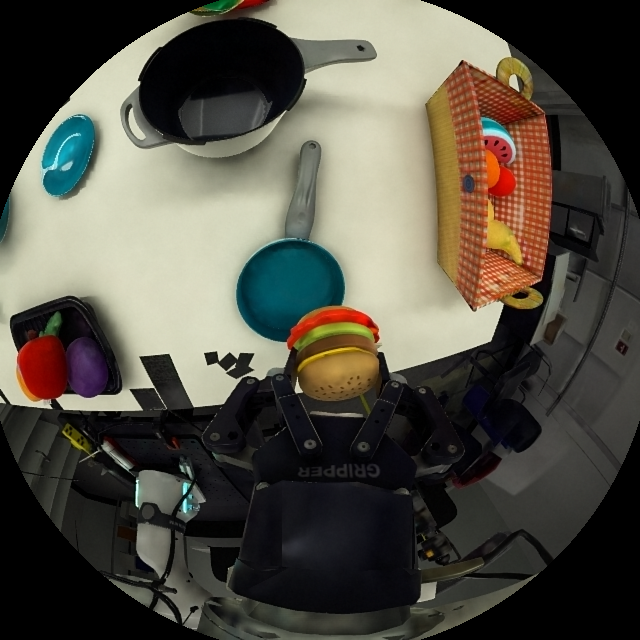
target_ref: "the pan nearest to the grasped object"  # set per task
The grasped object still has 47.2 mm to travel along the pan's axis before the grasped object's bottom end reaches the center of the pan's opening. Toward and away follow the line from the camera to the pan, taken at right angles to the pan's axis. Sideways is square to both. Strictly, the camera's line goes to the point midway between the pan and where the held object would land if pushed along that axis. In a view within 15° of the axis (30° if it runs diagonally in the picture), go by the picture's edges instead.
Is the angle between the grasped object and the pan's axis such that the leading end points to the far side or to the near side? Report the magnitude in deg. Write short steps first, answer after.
If it were straight, the grasped object would be seen about 35° from end-on
It's seen about 56° from end-on
Its tail end leans 56 - 35 = 21° to the far side, so its leading end points to the near side
Answer: near side, 21°
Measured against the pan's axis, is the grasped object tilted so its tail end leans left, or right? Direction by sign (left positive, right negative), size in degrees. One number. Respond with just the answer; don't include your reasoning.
14
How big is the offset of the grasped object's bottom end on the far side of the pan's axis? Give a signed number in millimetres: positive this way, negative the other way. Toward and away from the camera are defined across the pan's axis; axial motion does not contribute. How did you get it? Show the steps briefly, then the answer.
Leading end at x=329, y=325, pan at x=292, y=295
Gap along the axis ≈ 47.2 mm
Pushed straight in, it lands at x=316, y=303
Its miss has a component of 18.5 px to the far side
Scale that way ≈ 0.86 px/mm
Offset = 18.5 / 0.86 = 21.5 mm
Answer: 21.5
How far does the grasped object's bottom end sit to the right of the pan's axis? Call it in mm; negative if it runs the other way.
18.8
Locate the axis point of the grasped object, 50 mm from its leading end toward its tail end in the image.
x=339, y=377
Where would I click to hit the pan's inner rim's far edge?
x=313, y=335
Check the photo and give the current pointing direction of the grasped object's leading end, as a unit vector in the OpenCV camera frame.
[-0.14, -0.80, 0.59]
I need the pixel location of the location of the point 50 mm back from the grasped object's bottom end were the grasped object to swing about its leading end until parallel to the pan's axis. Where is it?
x=349, y=360
